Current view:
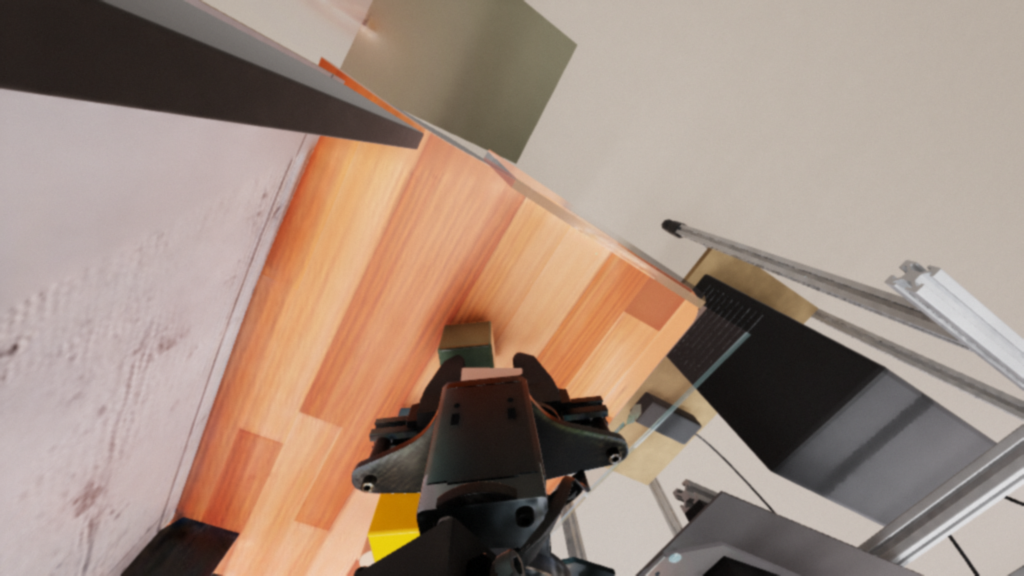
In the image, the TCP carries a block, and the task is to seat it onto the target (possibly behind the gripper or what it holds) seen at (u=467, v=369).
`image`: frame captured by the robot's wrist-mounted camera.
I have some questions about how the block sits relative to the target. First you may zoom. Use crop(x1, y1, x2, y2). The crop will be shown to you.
crop(410, 280, 610, 480)
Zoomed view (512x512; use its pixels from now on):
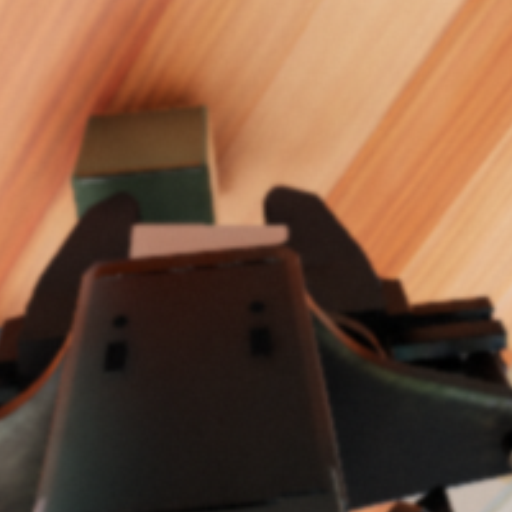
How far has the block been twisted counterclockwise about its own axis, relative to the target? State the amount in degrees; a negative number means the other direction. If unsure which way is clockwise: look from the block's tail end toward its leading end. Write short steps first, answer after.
Across its leading end, its midline runs from (131, 284) to (281, 284)
Matched to the target, that would run from (132, 292) to (281, 276)
So it's rolled about 8° clockwise
=> -8
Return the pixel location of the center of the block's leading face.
(207, 284)
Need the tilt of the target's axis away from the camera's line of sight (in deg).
35
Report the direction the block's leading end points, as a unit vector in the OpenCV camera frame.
[-0.07, -0.37, 0.93]
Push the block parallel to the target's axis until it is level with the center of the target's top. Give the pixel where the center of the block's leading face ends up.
(206, 227)
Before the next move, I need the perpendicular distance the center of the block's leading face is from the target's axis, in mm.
13.1
